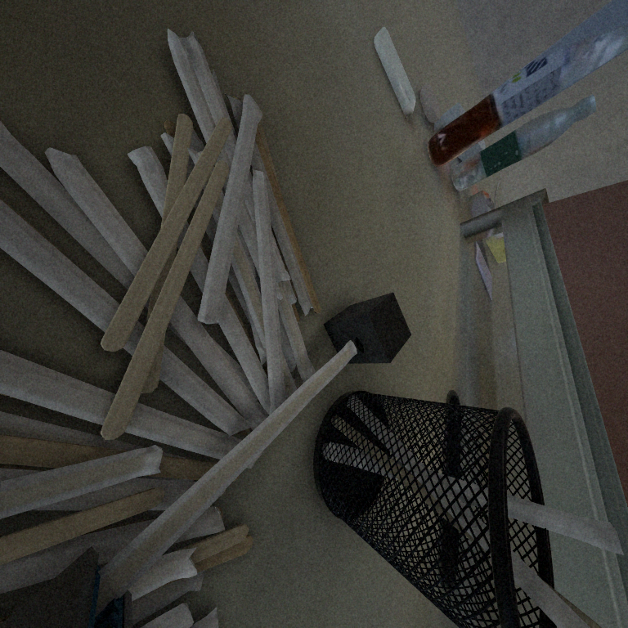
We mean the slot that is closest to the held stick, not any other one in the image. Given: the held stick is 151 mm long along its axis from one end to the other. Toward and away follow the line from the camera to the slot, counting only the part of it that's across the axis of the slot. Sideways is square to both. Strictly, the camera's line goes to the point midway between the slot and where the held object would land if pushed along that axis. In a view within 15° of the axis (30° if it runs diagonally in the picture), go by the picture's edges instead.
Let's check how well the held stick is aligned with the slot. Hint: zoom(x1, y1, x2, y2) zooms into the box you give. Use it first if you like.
zoom(300, 310, 400, 410)
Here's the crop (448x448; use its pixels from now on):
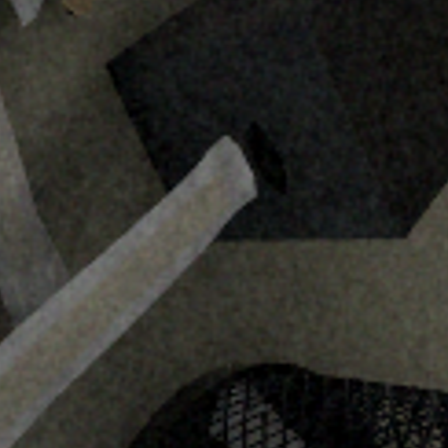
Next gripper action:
Move the held stick 1.9 mm down in the image and 3.4 mm away from the camera. Then slide it straight in.
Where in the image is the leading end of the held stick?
x=242, y=163
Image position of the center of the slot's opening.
x=266, y=158
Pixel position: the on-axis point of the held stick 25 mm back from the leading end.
x=141, y=261
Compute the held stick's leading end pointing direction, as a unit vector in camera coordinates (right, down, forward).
[0.66, -0.41, 0.63]
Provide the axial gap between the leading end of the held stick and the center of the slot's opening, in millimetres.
7.4
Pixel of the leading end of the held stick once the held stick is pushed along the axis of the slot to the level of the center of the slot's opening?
x=268, y=138
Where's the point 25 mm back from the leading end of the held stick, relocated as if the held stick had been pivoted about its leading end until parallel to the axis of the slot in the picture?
x=140, y=260
